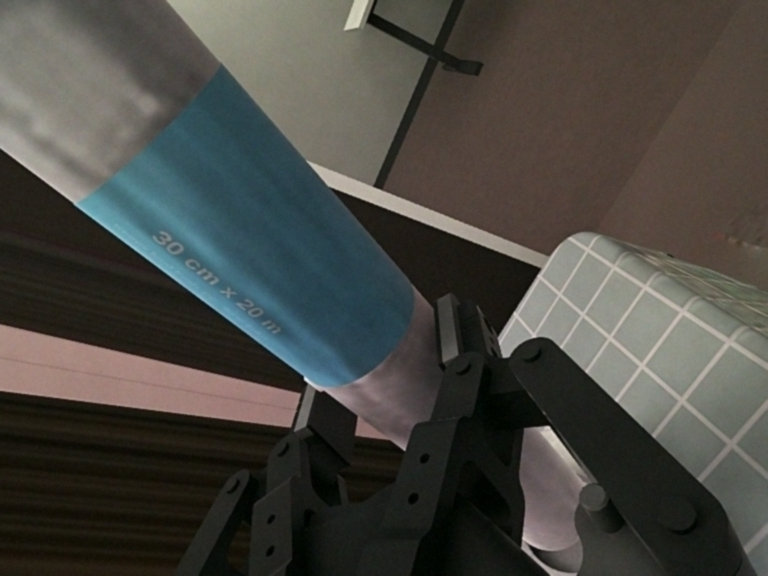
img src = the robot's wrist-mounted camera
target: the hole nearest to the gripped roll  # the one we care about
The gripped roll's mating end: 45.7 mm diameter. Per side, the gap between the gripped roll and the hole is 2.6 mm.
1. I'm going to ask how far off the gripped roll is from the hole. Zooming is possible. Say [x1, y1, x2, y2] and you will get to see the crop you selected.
[340, 306, 610, 576]
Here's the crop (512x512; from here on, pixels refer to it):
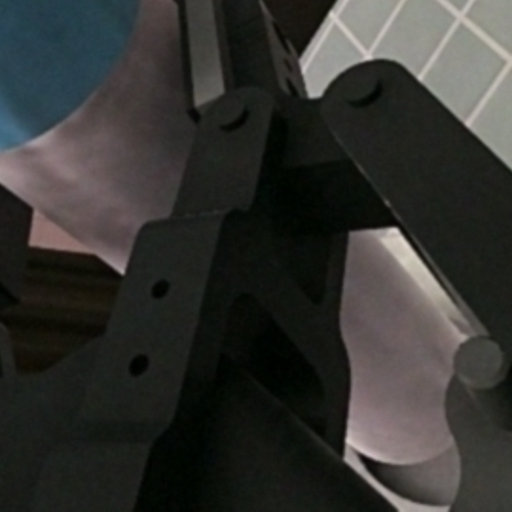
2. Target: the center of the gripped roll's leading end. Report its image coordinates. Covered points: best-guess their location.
(397,379)
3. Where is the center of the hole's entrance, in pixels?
(427,409)
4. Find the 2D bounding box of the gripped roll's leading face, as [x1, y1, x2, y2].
[323, 301, 478, 465]
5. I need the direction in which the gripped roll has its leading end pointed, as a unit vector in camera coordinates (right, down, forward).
[0.56, 0.60, 0.58]
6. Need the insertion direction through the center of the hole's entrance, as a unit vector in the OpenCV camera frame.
[0.45, 0.63, 0.64]
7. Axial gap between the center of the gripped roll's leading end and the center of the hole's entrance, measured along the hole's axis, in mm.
16.3 mm
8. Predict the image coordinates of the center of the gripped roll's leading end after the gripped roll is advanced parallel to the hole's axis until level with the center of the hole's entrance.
(409,396)
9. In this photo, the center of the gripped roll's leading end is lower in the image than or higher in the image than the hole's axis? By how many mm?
Higher, 4.1 mm
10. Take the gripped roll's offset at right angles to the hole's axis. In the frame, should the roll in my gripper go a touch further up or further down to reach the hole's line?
down
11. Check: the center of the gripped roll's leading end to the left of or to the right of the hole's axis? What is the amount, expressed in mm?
Left, 4.2 mm
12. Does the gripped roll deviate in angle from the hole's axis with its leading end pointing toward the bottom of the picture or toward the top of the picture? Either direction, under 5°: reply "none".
none
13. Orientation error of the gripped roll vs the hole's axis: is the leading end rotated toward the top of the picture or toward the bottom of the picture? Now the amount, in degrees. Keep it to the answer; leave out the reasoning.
Down, 1.2°
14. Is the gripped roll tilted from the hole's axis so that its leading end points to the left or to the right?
Right
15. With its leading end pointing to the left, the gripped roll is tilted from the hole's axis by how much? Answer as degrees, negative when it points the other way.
-7.1
